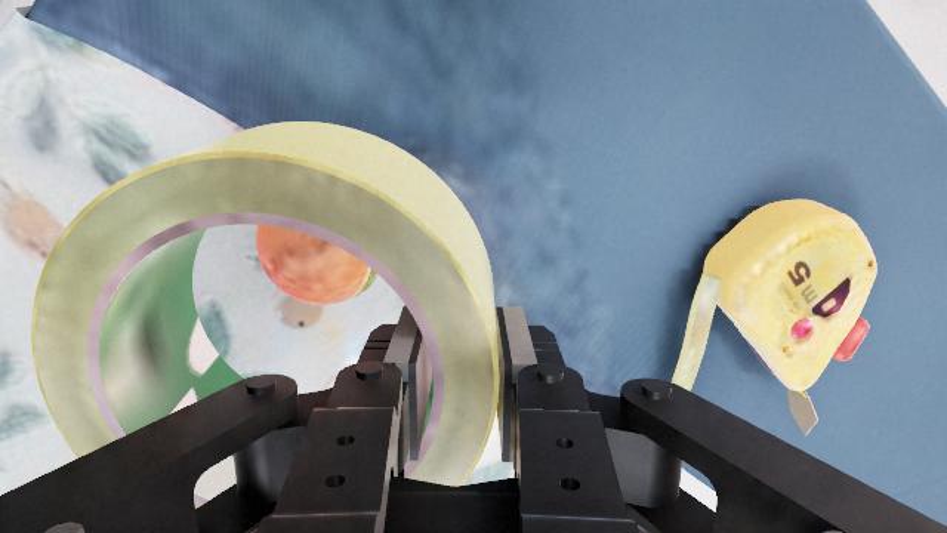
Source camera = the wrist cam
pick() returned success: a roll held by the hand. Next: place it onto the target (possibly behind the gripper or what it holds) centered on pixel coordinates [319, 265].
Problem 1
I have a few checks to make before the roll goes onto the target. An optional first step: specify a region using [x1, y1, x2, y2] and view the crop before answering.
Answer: [60, 0, 590, 530]
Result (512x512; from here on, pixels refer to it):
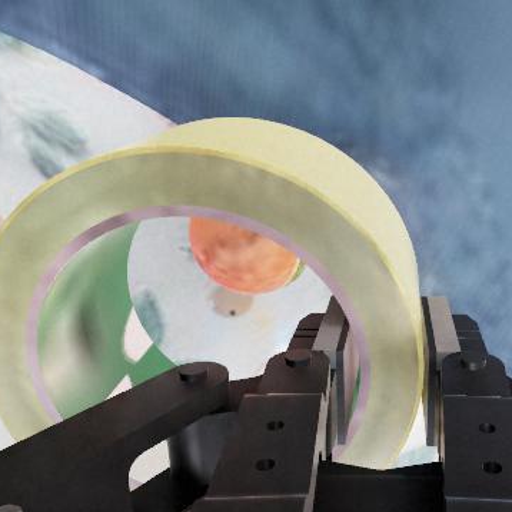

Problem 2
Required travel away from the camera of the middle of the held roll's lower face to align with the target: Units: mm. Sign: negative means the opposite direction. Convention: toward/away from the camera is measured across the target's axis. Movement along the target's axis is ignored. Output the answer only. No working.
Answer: 2.8

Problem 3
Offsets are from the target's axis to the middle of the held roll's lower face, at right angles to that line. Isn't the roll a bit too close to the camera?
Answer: Yes

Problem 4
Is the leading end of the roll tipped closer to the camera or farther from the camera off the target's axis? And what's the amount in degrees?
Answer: 0.8° farther

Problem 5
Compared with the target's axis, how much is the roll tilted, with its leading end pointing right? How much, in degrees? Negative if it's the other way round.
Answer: 10.2

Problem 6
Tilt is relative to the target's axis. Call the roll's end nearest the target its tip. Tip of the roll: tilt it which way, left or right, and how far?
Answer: 10.2° to the left

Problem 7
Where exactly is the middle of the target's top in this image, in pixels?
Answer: (250, 256)

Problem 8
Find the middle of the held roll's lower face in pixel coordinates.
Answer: (249, 289)

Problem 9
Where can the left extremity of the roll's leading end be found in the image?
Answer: (78, 253)

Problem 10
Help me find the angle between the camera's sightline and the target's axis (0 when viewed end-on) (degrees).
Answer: 23.3

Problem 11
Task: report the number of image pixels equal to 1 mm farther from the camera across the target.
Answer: 2.6

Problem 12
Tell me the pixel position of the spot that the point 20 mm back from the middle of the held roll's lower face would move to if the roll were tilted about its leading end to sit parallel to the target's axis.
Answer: (244, 321)

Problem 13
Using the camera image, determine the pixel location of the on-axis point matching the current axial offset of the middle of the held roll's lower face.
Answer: (243, 297)

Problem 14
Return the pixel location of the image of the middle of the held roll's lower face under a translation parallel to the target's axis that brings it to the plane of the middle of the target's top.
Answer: (255, 249)
